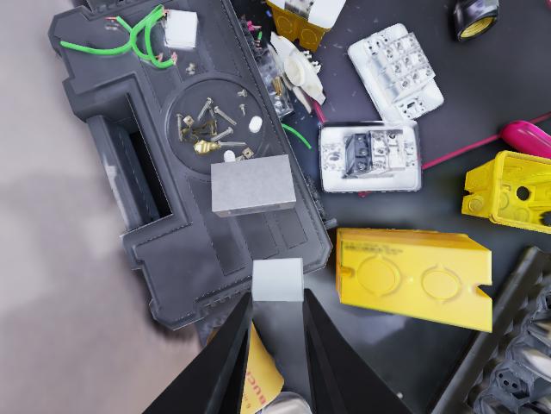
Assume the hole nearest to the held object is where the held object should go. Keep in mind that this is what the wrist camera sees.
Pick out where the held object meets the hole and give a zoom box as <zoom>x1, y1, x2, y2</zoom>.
<zoom>180, 200, 350, 370</zoom>
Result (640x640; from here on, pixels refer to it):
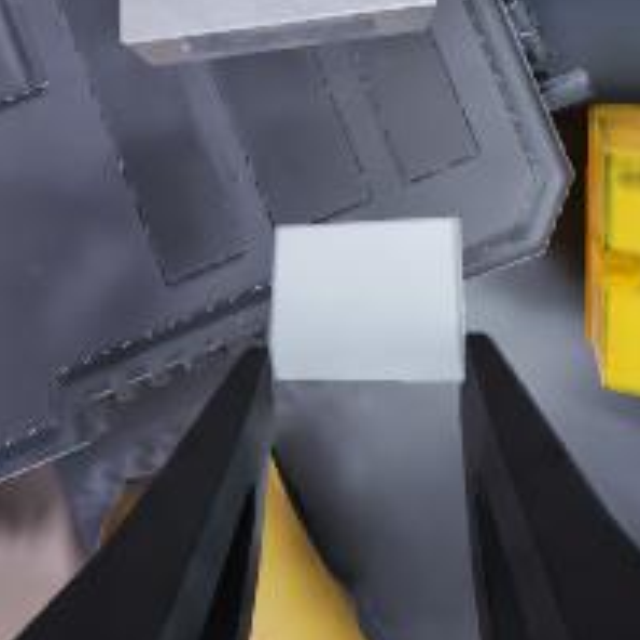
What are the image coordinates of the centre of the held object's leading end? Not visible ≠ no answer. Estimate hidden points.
(365, 223)
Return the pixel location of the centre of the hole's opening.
(280, 37)
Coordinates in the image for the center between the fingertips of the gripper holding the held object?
(366, 372)
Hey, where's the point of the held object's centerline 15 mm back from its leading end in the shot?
(364, 335)
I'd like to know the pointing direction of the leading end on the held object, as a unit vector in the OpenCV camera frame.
[0.01, -0.90, 0.44]
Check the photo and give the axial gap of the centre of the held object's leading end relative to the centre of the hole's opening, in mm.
31
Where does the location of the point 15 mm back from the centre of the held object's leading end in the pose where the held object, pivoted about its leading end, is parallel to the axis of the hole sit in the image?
(379, 334)
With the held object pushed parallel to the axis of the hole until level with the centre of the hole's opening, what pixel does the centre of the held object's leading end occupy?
(339, 25)
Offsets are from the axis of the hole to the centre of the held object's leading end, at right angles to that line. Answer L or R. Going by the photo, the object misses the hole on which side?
R
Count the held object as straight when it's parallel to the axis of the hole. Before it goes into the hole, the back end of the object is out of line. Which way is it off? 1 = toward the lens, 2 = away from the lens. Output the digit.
1
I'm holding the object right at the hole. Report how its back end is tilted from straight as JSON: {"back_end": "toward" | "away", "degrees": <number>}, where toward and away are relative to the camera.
{"back_end": "toward", "degrees": 8.5}
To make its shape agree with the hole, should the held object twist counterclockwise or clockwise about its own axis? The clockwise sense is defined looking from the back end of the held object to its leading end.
Clockwise
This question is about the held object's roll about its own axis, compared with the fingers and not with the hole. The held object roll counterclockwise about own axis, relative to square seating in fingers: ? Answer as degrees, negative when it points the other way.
+16.8
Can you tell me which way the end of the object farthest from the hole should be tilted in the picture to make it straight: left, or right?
Right
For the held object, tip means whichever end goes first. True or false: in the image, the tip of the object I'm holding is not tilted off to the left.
True
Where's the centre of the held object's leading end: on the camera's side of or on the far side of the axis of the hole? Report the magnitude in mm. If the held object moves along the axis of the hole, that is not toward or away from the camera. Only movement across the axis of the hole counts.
3 mm to the camera's side
